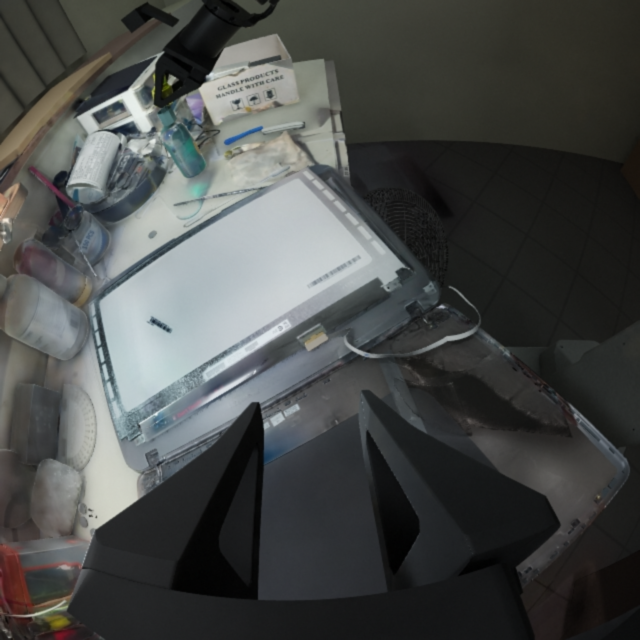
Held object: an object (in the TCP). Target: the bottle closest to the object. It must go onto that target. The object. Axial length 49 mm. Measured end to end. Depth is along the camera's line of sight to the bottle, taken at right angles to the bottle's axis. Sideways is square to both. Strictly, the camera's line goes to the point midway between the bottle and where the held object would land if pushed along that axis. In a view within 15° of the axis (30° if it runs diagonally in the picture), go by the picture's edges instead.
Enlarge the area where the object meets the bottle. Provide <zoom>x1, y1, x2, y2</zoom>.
<zoom>110, 40, 210, 140</zoom>
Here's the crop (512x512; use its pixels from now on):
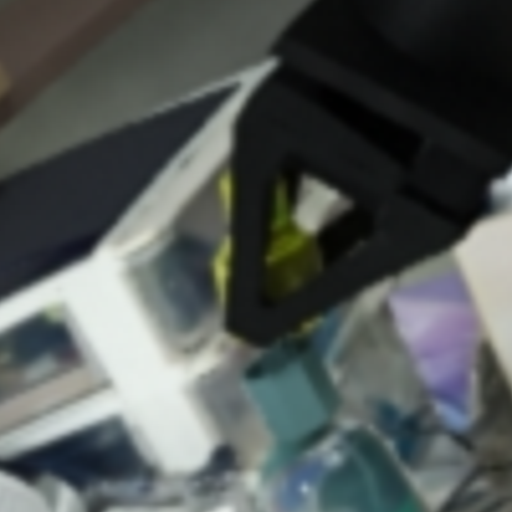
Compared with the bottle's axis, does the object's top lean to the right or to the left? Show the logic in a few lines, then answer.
Leading end at [279, 321]
10 mm back along its center line: [273, 291]
If it were straight, that would be at [264, 293]
The difference has a component of 8.3 px to the right
At about 3.72 px/mm, that's 8.3 / 3.72 = 2.2 mm
Its top leans asin(2.2 / 10) = 13° that way, so its leading end points to the left
=> Right
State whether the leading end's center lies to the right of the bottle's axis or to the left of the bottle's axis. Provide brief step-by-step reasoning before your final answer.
Leading end at [279, 321], bottle at [275, 359]
Gap along the axis ≈ 10.2 mm
Pushed straight on, it lands at [293, 349]
Its miss has a component of 20.3 px to the right
Scale that way ≈ 3.63 px/mm
Offset = 20.3 / 3.63 = 5.6 mm
=> Right
